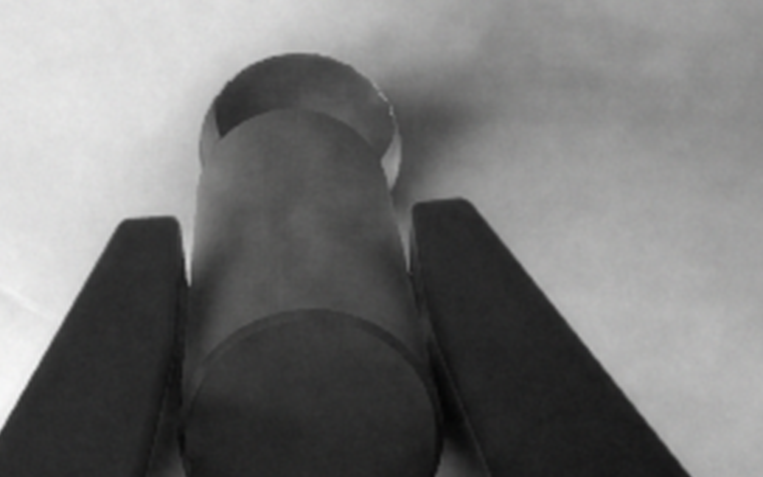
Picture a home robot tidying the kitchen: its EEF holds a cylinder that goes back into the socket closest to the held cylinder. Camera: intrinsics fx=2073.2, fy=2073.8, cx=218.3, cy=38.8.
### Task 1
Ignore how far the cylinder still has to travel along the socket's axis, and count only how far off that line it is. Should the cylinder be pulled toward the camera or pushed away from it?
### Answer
pulled
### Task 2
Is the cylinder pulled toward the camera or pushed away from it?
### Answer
pushed
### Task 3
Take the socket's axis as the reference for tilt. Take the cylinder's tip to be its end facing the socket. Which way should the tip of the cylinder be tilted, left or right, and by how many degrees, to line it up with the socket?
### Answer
Right, 3.6 degrees
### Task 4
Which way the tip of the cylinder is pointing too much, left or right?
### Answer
It points too much to the left.
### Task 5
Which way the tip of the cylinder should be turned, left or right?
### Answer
It should be turned to the right.
